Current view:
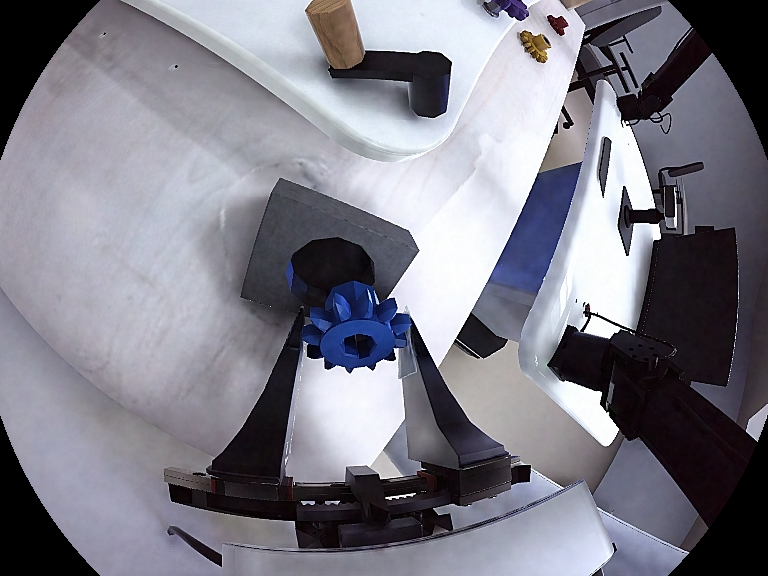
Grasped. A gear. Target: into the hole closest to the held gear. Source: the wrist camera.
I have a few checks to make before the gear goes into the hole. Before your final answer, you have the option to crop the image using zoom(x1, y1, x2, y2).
zoom(240, 160, 440, 360)
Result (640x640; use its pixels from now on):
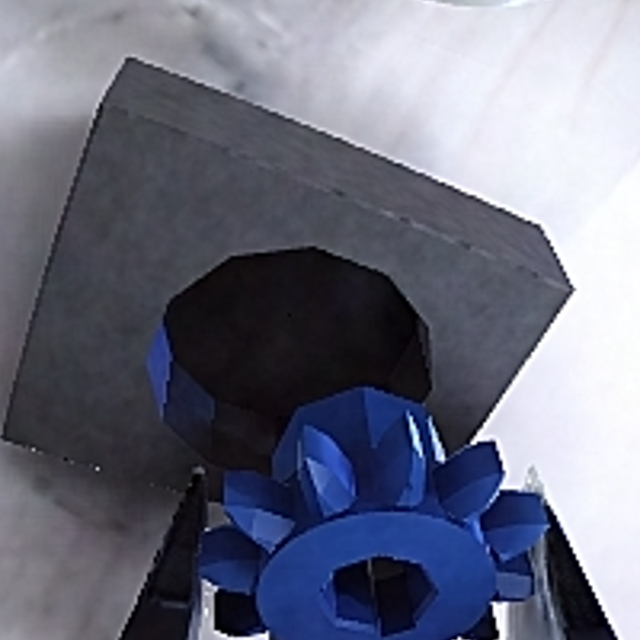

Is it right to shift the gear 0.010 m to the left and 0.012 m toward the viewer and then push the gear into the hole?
Yes. It's already straight, so go ahead.
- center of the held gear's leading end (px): (358, 453)
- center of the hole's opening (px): (291, 375)
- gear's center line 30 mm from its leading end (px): (377, 596)
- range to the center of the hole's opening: 14.3 cm
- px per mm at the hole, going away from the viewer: 5.1
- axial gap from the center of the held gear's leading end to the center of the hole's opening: 0.006 m
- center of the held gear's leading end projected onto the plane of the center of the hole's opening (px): (355, 428)
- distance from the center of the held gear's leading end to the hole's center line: 0.016 m
